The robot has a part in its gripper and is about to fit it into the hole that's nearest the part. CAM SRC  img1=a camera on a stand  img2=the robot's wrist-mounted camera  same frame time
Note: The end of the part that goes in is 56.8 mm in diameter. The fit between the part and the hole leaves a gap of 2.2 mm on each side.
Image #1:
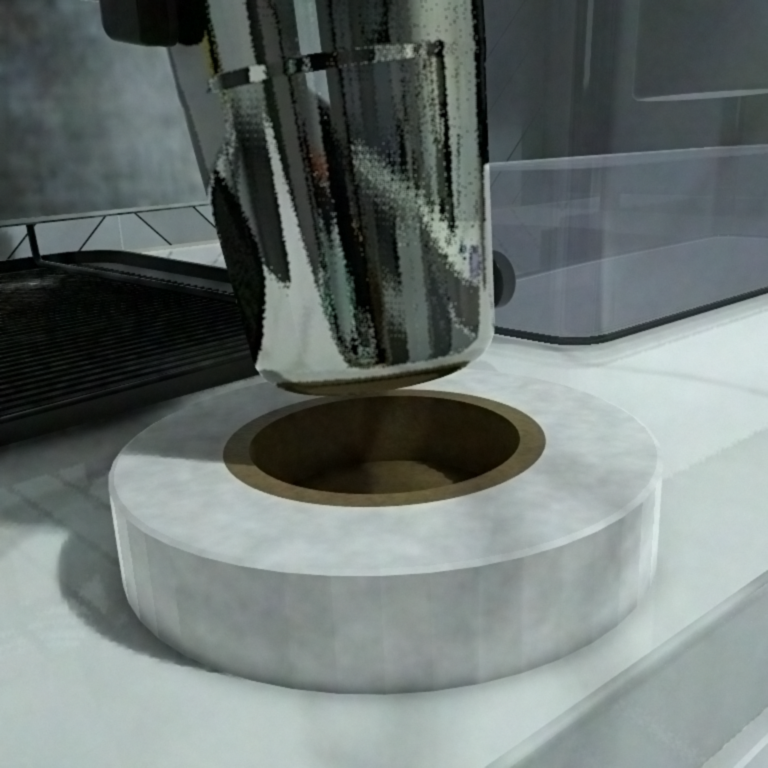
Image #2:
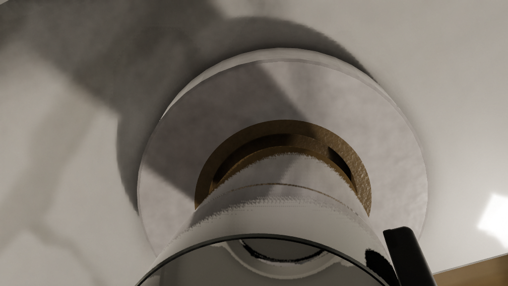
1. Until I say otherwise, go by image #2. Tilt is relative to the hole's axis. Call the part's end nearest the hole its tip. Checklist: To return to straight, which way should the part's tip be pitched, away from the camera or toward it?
The tip should be pitched 5° toward the camera.

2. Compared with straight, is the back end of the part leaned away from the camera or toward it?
Toward the camera

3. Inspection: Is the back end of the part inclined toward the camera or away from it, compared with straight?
The back end is inclined 5° toward the camera.

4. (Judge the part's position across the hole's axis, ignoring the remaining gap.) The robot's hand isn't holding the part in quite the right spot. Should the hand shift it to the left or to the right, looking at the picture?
It should shift it to the left.

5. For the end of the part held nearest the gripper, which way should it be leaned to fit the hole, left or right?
right

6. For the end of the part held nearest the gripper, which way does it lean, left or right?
left

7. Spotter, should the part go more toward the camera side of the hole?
No

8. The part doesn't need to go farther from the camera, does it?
Yes, it does.
